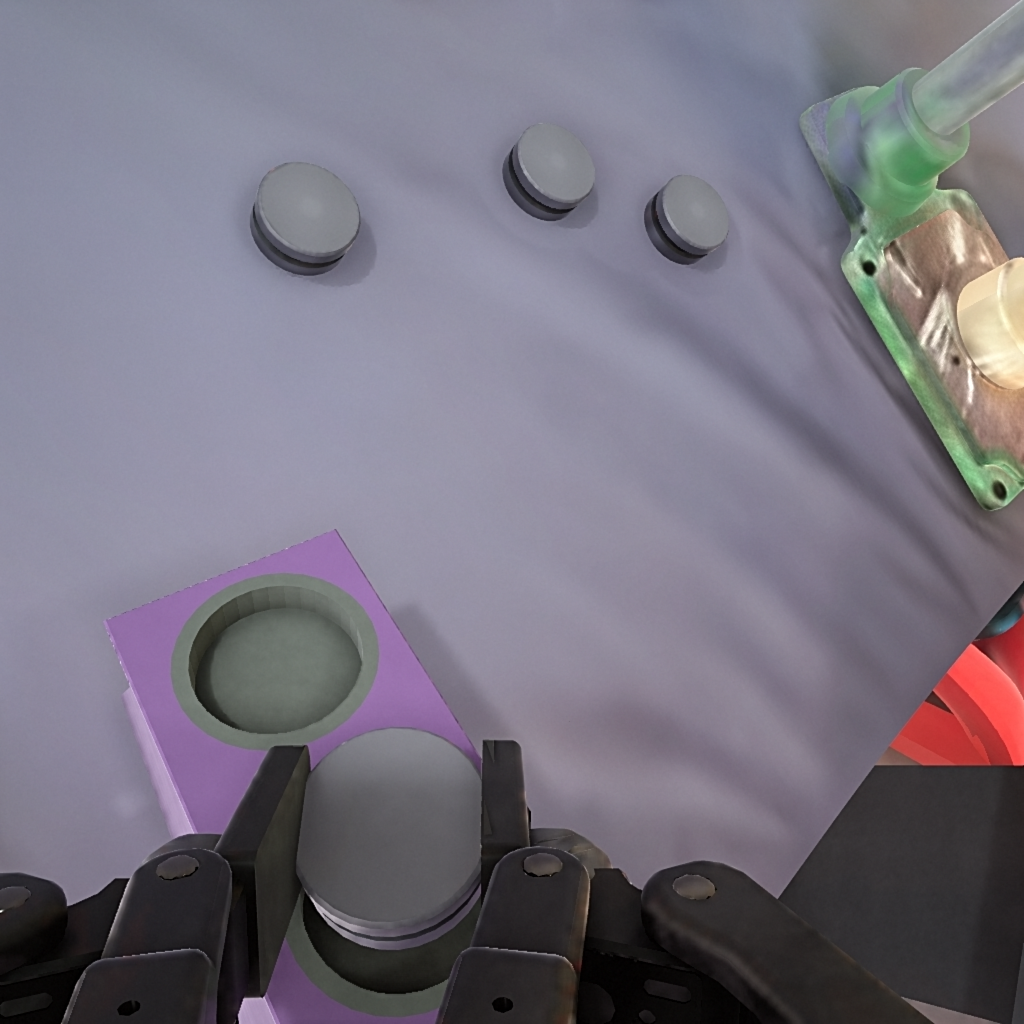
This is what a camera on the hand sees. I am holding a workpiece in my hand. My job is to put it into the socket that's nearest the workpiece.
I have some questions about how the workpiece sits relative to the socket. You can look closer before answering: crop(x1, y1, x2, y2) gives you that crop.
crop(190, 614, 600, 1024)
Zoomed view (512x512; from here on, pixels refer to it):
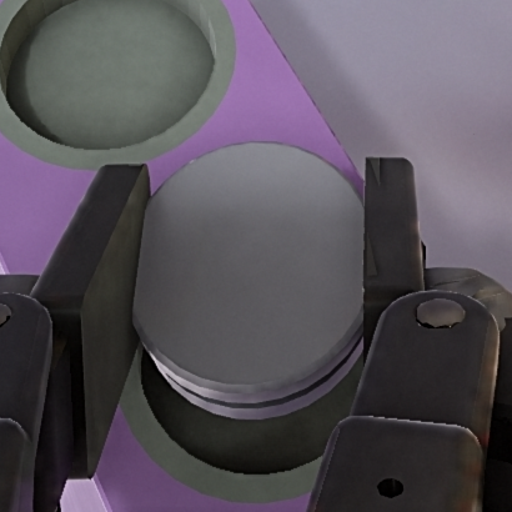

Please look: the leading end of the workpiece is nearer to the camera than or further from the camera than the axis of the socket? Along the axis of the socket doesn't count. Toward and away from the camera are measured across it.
Further

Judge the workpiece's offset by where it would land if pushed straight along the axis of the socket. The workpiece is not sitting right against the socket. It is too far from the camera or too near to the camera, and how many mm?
Too far from the camera, by 2 mm.

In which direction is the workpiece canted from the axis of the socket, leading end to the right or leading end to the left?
Right

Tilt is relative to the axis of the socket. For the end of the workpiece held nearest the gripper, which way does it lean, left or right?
left

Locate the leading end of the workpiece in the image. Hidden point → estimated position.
[260, 296]

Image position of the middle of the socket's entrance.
[263, 338]

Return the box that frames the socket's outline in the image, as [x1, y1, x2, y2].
[137, 220, 385, 474]

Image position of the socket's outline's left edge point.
[138, 333]

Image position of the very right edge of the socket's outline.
[385, 343]

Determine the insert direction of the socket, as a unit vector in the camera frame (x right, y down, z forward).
[-0.12, 0.63, 0.77]

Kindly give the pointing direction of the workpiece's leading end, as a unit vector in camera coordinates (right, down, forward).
[-0.02, 0.63, 0.78]

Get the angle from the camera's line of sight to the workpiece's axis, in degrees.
19°

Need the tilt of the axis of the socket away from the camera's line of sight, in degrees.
17°

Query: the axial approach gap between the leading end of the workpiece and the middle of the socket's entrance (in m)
0.014 m

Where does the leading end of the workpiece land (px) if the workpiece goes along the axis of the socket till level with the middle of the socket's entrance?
[258, 327]
